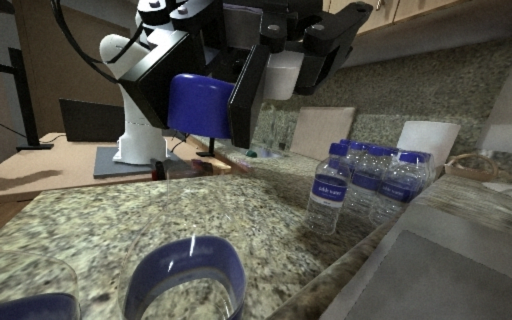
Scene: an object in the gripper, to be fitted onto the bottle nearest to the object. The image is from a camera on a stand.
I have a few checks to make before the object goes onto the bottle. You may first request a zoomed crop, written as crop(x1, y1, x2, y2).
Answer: crop(130, 60, 310, 240)
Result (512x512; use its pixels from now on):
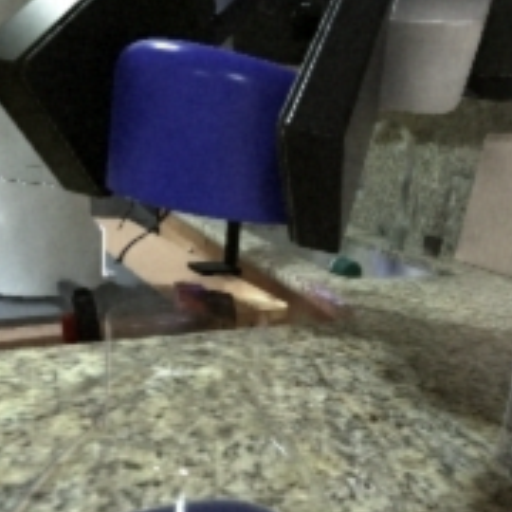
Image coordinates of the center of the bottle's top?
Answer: (191, 314)
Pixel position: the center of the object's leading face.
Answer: (220, 203)
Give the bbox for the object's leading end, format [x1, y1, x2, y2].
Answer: [107, 183, 318, 226]
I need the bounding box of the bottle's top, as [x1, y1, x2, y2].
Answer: [105, 293, 265, 343]
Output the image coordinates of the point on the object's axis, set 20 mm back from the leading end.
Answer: (236, 67)
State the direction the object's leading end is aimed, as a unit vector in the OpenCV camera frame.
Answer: [-0.19, 0.95, 0.25]
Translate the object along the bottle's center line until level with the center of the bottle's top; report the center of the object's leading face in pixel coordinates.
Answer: (212, 321)
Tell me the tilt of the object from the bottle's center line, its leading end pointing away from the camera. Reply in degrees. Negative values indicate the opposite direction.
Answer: 2
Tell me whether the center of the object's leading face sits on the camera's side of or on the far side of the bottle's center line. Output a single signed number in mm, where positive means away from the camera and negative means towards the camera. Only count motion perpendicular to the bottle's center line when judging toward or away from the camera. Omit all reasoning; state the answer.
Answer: -2.9
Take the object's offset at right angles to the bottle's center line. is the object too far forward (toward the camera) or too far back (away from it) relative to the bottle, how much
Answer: too far forward, 2.9 mm
